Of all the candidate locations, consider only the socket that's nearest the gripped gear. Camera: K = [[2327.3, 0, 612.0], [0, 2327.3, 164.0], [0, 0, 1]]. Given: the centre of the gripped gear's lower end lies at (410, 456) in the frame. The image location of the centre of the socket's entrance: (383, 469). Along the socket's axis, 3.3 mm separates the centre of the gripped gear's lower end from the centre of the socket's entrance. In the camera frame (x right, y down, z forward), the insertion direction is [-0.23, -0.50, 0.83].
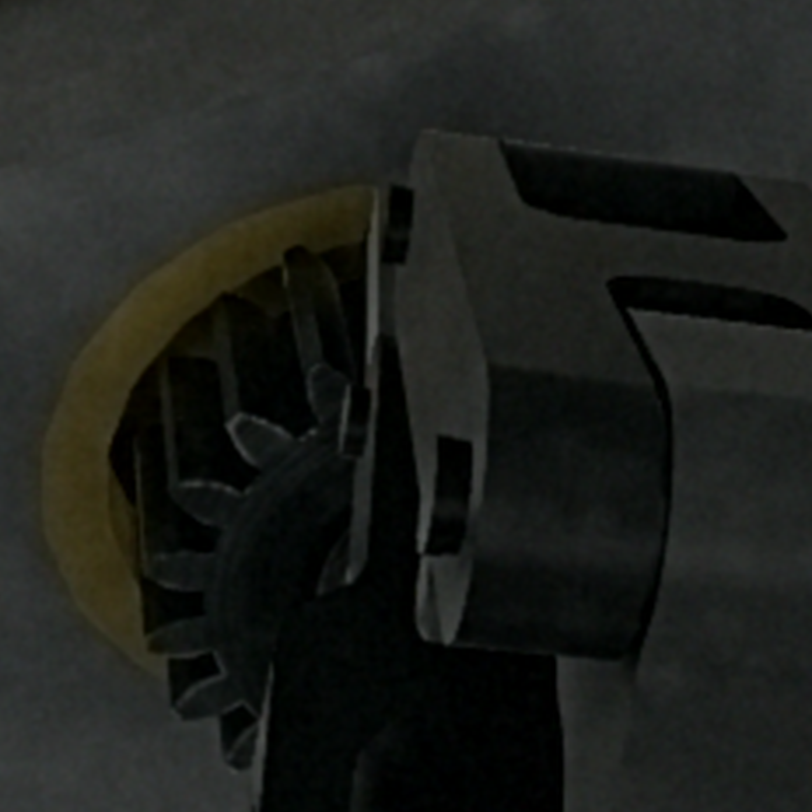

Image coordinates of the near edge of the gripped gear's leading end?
(353, 223)
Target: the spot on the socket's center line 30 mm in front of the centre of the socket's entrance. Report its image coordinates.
(436, 689)
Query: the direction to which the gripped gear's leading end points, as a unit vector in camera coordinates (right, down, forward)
[-0.22, -0.44, 0.87]
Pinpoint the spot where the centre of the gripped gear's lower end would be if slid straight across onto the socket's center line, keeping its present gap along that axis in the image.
(388, 491)
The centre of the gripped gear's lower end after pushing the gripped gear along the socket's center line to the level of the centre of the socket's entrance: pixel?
(405, 435)
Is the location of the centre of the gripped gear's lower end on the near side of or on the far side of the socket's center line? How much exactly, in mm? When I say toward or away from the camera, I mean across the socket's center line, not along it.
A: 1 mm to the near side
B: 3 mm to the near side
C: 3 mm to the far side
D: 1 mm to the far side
B
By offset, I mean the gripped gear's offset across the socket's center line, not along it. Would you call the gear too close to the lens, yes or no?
Yes
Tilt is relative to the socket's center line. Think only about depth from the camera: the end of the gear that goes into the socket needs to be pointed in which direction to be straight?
Toward the camera
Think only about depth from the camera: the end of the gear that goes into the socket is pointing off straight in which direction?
Away from the camera
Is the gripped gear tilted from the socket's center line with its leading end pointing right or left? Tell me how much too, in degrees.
Right, 0.1°
